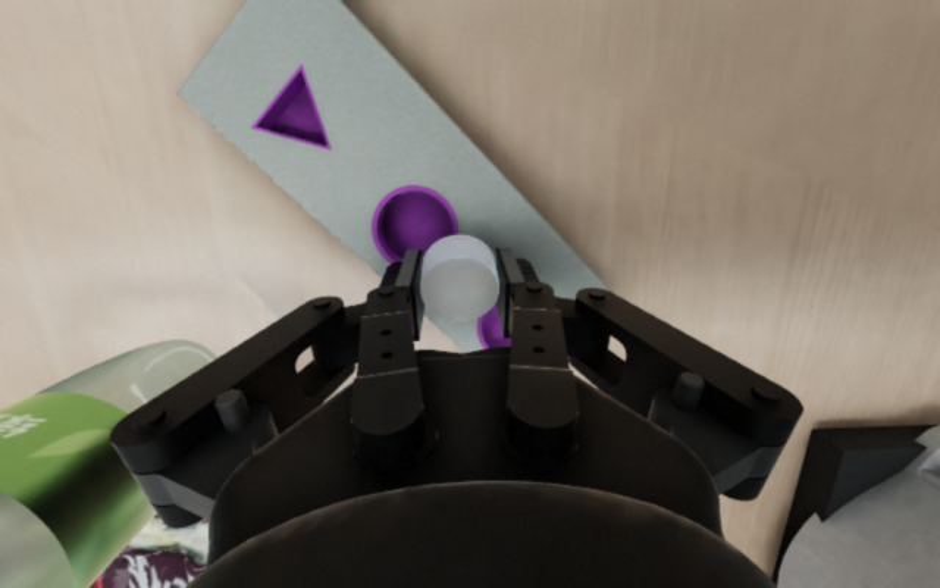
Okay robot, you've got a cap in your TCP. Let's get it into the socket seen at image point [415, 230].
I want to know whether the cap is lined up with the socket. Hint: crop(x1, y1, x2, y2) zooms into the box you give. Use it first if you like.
crop(330, 90, 630, 390)
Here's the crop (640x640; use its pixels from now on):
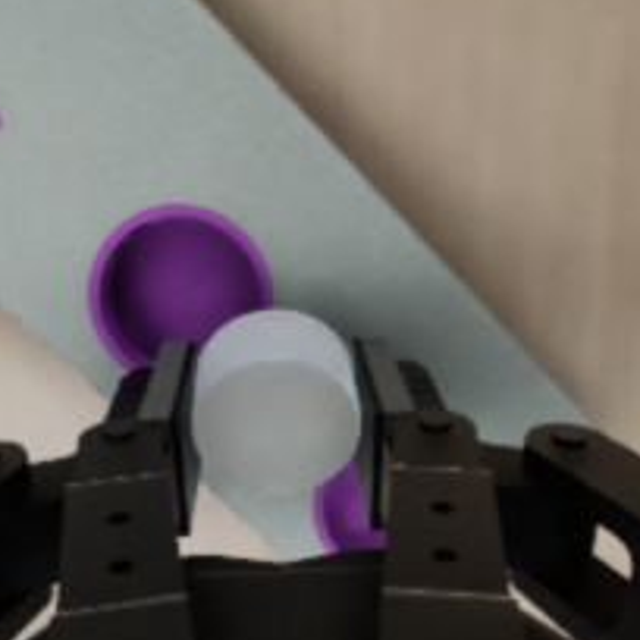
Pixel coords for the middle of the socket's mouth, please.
(180, 299)
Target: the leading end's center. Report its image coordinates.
(275, 380)
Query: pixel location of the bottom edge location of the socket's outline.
(184, 379)
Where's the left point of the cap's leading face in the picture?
(196, 381)
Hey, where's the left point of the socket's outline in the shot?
(99, 300)
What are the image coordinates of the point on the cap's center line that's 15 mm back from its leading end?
(276, 423)
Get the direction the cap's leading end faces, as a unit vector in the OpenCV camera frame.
[-0.04, -0.57, 0.82]
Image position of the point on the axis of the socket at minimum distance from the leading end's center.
(176, 304)
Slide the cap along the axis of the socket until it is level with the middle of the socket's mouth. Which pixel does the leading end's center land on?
(274, 372)
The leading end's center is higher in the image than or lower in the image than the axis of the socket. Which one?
lower
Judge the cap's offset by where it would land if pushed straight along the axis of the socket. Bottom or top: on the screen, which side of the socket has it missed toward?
bottom
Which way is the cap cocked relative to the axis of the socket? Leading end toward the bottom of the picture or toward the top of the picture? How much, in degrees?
up, 19 degrees
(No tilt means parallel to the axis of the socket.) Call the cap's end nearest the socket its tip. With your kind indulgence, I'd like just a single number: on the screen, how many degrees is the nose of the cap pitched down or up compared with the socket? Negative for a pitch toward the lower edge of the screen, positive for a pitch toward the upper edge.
+19°
